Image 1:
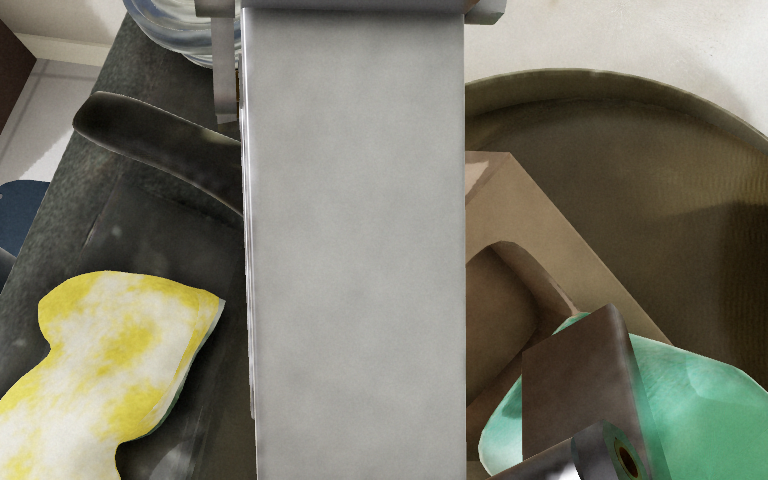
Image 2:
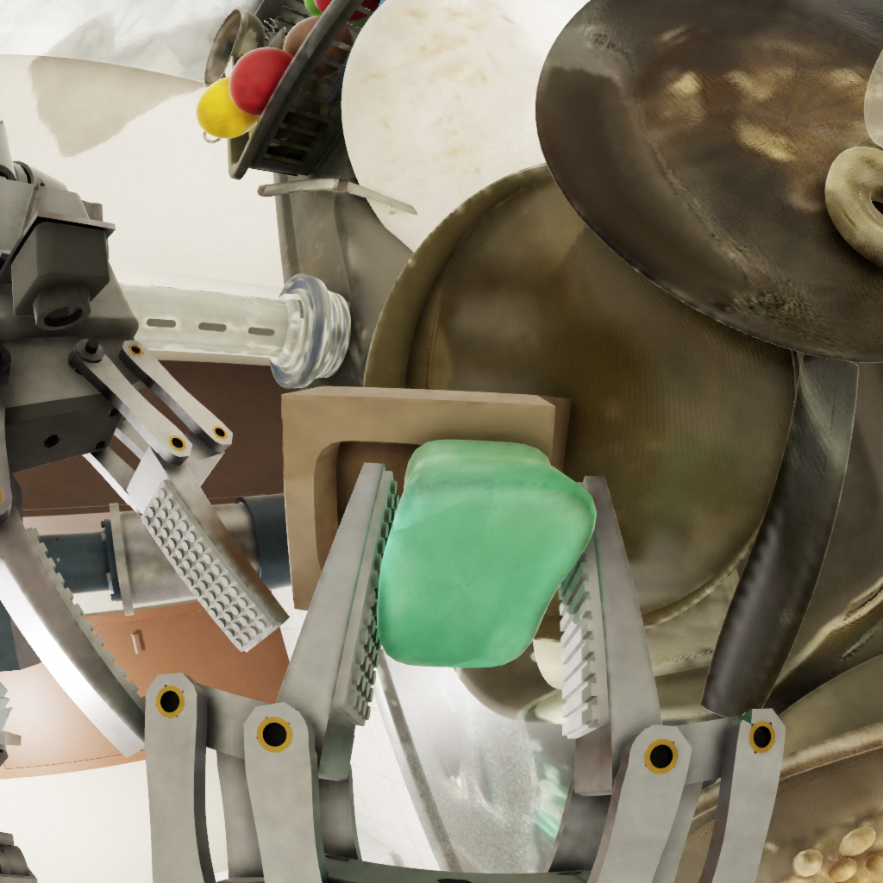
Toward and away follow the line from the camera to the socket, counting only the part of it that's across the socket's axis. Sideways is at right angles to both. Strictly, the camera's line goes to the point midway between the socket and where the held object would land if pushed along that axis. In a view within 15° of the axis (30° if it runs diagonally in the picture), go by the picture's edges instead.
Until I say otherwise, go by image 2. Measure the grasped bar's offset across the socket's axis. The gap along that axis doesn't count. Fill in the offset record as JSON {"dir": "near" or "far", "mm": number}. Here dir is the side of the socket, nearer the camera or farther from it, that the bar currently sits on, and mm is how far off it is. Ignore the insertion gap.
{"dir": "near", "mm": 8.7}

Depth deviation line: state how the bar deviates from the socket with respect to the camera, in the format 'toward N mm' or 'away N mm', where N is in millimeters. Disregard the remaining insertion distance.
toward 8.7 mm

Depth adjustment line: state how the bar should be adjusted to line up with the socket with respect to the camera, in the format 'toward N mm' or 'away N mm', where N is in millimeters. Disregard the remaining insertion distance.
away 8.7 mm

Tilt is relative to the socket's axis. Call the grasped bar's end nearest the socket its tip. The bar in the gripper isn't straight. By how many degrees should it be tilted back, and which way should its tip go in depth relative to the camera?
5°, tip toward the camera

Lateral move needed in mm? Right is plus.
-26.1 mm

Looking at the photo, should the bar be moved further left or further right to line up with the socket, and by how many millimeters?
Further left, 26.1 mm
